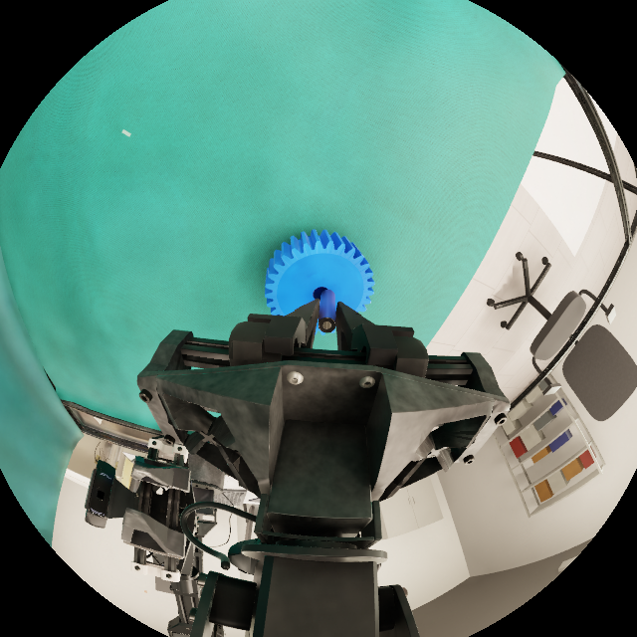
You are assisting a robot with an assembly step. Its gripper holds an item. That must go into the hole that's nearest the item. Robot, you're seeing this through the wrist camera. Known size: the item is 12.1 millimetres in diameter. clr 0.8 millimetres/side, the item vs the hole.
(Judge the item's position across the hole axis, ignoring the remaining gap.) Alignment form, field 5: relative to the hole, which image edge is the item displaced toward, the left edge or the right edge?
Right edge

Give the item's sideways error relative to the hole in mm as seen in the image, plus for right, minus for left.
+5.2 mm

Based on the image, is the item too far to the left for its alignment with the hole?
No

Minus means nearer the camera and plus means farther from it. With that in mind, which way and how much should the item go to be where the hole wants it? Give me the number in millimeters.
-1.6 mm

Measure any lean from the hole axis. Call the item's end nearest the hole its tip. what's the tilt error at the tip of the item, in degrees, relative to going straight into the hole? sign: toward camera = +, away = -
-14°

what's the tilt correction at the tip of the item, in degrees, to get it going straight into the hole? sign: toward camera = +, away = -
+14°

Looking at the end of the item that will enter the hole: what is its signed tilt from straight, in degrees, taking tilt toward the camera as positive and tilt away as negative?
-14°

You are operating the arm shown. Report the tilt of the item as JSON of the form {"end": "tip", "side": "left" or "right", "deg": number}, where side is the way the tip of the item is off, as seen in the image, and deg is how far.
{"end": "tip", "side": "right", "deg": 7}
